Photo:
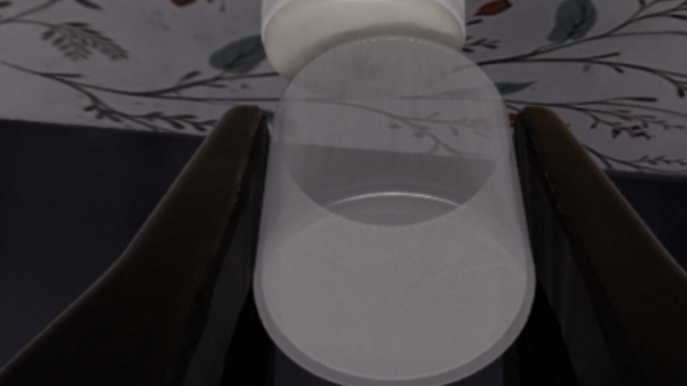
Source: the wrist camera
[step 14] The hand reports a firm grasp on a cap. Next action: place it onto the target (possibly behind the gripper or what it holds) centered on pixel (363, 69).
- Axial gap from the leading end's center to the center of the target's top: 8.6 mm
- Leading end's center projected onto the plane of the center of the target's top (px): (389, 70)
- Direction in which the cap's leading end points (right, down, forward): [-0.01, -0.56, 0.83]
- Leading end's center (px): (391, 138)
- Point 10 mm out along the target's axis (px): (363, 148)
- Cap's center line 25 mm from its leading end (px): (394, 298)

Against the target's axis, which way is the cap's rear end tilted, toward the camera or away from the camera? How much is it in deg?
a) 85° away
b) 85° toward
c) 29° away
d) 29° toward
d
